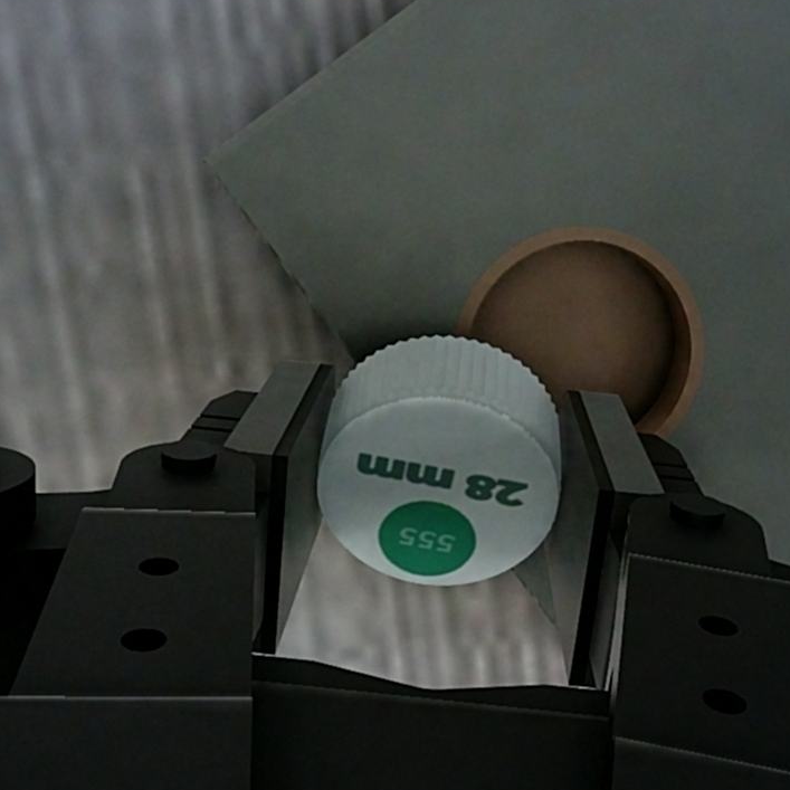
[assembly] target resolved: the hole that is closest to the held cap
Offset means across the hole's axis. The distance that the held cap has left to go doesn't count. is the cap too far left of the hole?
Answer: yes
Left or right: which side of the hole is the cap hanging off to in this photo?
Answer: left
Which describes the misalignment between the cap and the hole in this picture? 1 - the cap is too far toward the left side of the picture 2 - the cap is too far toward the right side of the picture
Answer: 1
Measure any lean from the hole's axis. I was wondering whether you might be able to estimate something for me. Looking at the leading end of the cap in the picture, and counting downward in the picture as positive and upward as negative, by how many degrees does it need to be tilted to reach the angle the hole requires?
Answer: +21°
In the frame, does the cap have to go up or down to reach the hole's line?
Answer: It has to go up in the frame.
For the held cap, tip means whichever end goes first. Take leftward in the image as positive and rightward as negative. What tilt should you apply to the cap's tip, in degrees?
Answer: 8°
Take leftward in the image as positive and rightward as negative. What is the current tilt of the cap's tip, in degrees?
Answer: -8°
